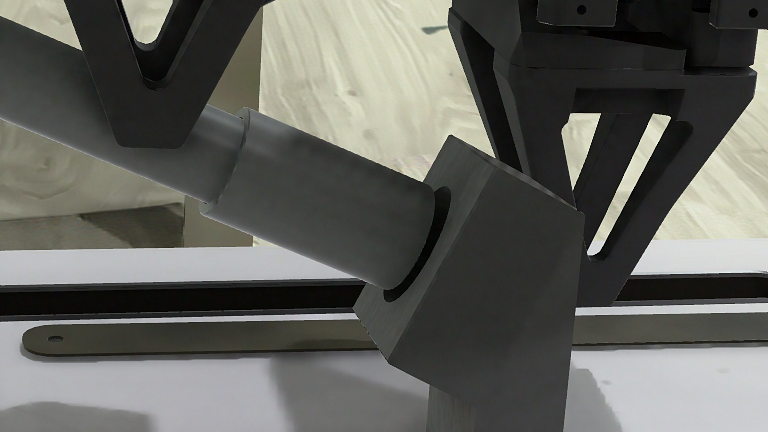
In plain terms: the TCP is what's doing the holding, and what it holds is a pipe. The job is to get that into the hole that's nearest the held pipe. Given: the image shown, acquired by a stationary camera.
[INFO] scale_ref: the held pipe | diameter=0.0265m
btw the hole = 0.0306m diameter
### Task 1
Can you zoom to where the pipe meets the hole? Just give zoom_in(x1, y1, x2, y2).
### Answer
zoom_in(150, 0, 550, 400)
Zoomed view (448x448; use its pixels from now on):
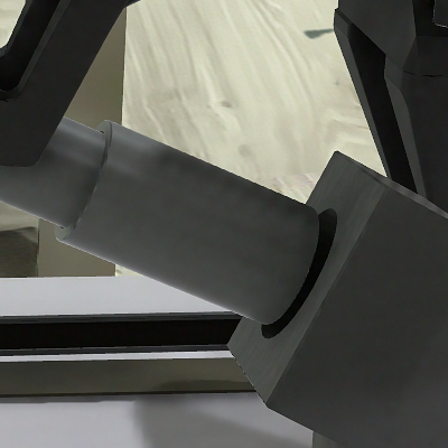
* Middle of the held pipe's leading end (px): (288, 266)
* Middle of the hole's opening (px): (298, 273)
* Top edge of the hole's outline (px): (332, 208)
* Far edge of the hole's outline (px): (282, 264)
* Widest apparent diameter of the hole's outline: 147 px
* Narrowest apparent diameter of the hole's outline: 38 px
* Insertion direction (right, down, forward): [0.86, 0.45, 0.24]
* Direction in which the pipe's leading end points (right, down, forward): [0.88, 0.37, 0.31]
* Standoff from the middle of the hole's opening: 2.6 mm
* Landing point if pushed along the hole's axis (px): (299, 271)
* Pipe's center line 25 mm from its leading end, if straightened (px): (185, 211)

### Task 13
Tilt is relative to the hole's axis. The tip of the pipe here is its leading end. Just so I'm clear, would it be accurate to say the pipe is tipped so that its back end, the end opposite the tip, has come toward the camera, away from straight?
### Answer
Yes

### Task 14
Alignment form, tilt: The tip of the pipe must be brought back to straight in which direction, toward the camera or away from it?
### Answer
The tip must be brought back 4° toward the camera.

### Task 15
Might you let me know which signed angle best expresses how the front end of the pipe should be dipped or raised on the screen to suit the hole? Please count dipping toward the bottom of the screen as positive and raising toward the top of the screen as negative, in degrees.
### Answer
+5°

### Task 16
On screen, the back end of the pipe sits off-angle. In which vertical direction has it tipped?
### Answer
Down
